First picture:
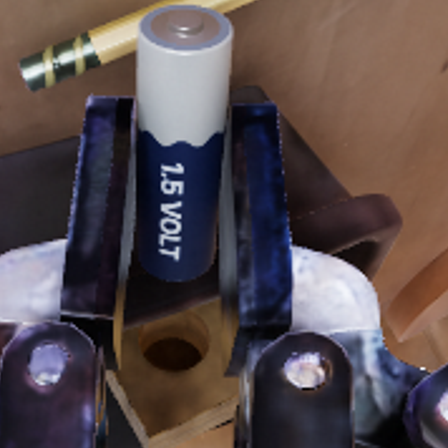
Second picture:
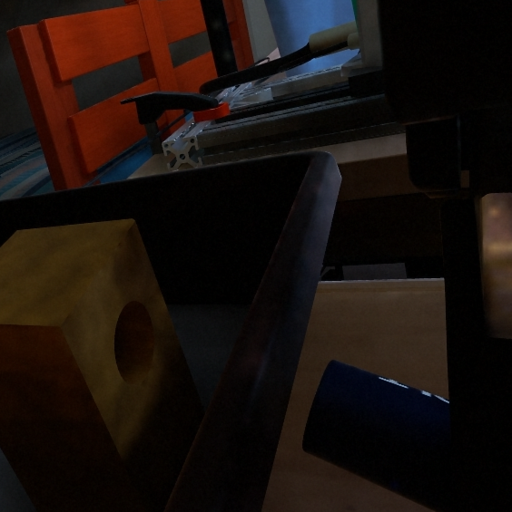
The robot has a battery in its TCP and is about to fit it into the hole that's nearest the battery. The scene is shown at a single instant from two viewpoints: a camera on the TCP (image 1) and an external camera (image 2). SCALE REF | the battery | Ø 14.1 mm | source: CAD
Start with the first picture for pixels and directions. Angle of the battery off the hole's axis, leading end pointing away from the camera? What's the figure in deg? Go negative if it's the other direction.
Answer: -19
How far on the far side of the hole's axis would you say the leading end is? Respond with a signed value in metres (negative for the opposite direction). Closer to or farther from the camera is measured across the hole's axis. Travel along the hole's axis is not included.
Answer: +0.0076
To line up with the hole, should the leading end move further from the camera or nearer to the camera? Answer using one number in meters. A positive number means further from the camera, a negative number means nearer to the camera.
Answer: -0.0076
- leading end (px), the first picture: (175, 254)
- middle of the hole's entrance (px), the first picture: (174, 339)
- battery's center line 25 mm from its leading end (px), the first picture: (180, 152)
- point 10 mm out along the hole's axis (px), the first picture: (175, 324)
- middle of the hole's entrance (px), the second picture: (135, 342)
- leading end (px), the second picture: (316, 404)
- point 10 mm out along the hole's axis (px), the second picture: (188, 345)
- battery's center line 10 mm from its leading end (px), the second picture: (395, 435)
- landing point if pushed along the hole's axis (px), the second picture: (140, 384)
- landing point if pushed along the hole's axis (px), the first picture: (172, 305)
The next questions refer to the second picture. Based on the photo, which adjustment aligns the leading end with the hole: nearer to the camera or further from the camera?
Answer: nearer
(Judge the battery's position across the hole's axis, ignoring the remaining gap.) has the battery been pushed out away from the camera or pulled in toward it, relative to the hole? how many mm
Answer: pushed out away from the camera, 2.6 mm
